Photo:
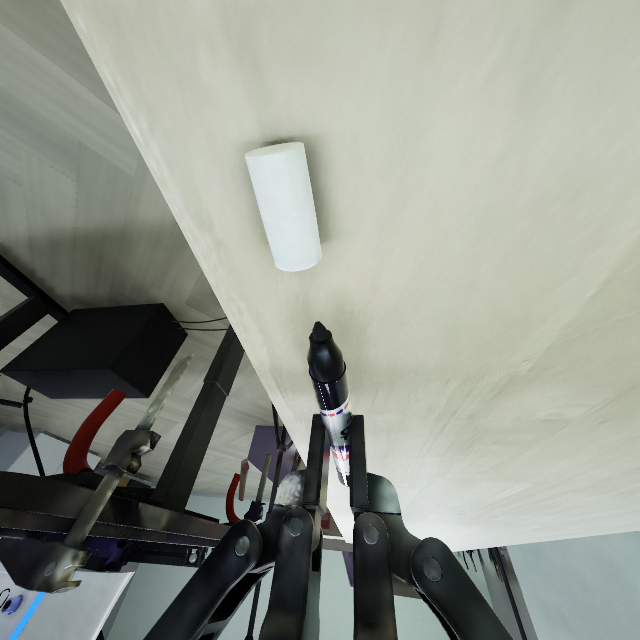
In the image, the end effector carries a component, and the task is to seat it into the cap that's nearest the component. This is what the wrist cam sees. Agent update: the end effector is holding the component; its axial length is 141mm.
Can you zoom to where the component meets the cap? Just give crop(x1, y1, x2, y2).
crop(220, 220, 410, 410)
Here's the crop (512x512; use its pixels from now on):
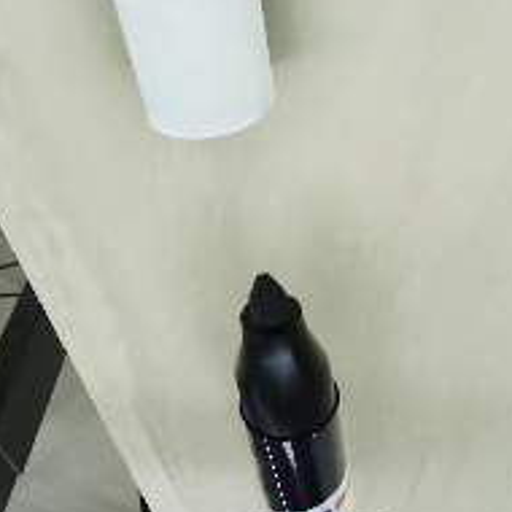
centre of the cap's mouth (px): [211, 103]
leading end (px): [262, 275]
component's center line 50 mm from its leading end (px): [309, 498]
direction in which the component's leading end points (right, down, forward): [-0.15, -0.77, -0.62]
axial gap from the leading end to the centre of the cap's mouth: 18.4 mm
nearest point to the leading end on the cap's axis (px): [238, 227]
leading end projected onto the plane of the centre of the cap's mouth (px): [237, 146]

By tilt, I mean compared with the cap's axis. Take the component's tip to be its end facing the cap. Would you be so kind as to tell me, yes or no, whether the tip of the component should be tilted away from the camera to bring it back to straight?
No

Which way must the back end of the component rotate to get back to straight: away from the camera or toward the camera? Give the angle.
Away from the camera, 4.8°

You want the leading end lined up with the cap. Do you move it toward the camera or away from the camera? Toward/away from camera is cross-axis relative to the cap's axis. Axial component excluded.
away

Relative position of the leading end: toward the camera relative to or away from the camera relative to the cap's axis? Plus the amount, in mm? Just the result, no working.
toward, 9.9 mm
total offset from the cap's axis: 10.1 mm
